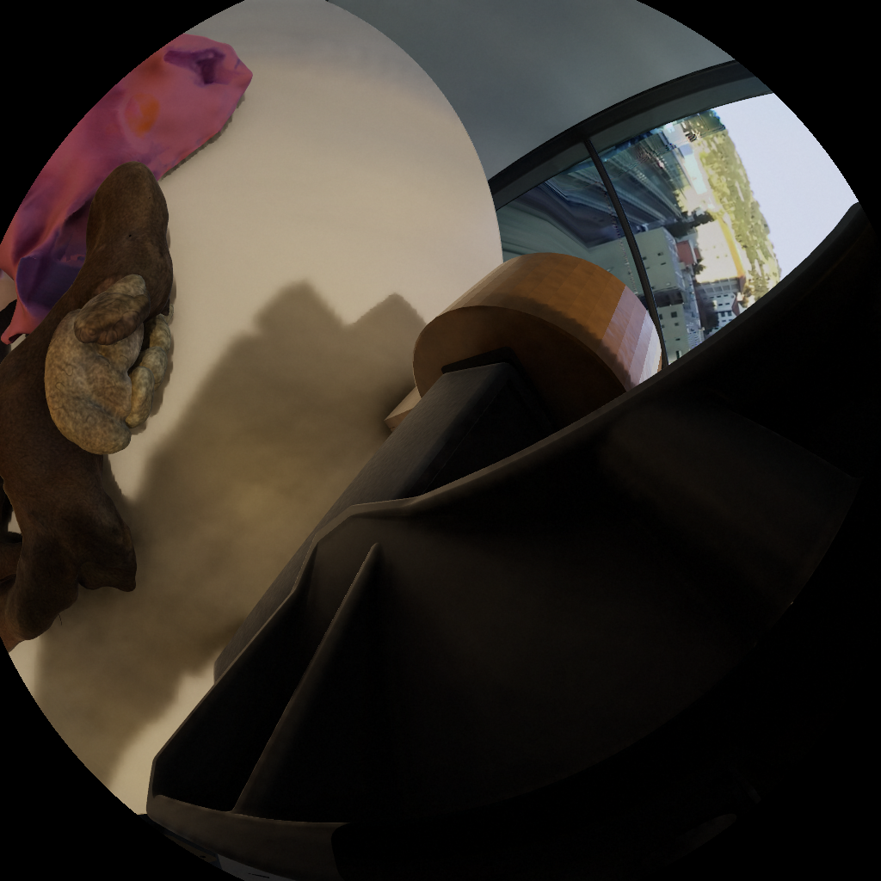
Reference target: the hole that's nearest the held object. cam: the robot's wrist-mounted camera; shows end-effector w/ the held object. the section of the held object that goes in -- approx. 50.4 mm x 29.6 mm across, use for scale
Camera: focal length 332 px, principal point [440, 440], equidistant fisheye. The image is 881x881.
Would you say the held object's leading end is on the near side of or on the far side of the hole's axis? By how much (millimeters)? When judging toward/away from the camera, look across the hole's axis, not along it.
Near side, 12 mm
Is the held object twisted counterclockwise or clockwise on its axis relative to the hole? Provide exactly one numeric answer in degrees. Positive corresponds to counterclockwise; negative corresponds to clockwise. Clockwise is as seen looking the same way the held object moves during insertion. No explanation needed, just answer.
-1.0
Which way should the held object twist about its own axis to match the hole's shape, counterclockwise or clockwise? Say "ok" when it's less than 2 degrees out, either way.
ok
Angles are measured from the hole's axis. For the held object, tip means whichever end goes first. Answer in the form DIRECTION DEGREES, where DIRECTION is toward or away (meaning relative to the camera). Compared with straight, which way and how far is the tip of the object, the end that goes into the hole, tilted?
toward 5.8
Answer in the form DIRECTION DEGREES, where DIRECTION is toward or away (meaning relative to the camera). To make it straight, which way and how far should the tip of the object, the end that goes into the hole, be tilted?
away 5.8
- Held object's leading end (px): [516, 418]
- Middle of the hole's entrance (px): [514, 422]
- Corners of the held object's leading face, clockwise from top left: [450, 370], [512, 358], [578, 467], [518, 459]
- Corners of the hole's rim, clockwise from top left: [448, 374], [510, 357], [576, 470], [515, 467]
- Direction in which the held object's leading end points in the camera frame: [0.58, -0.74, 0.34]
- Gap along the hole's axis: 7 mm
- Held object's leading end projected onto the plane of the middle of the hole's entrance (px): [525, 405]
